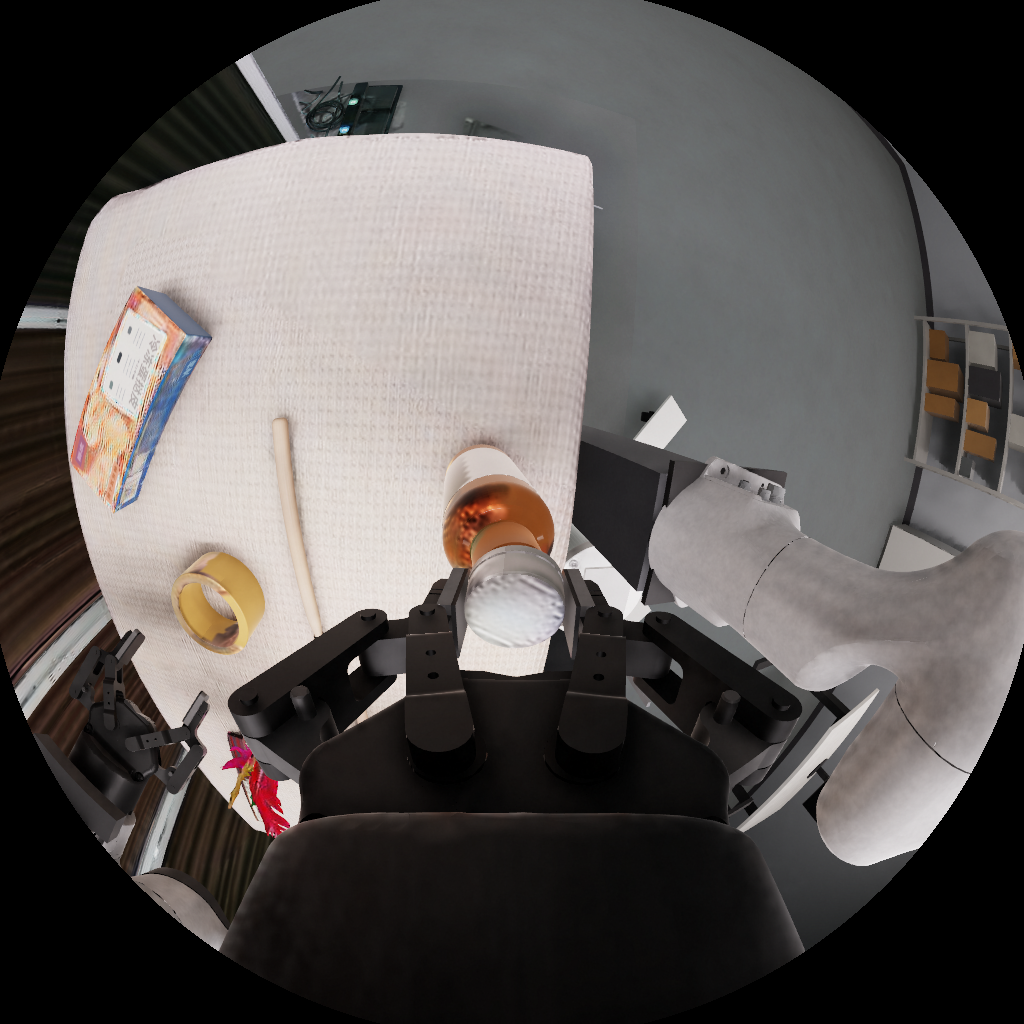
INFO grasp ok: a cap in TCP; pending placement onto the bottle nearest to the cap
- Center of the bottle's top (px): (512, 577)
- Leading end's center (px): (515, 585)
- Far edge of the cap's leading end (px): (529, 619)
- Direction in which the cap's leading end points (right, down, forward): [0.01, -0.43, 0.90]
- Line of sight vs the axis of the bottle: 31 degrees
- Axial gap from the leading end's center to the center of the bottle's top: 8 mm
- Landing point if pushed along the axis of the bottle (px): (512, 576)
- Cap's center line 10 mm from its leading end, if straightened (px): (520, 598)
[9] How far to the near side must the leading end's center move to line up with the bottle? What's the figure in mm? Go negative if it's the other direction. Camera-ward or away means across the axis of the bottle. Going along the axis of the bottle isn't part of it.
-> 0
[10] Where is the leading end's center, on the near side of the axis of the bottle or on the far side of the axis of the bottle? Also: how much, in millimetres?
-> 0 mm
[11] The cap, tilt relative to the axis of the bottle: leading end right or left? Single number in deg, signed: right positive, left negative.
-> 13
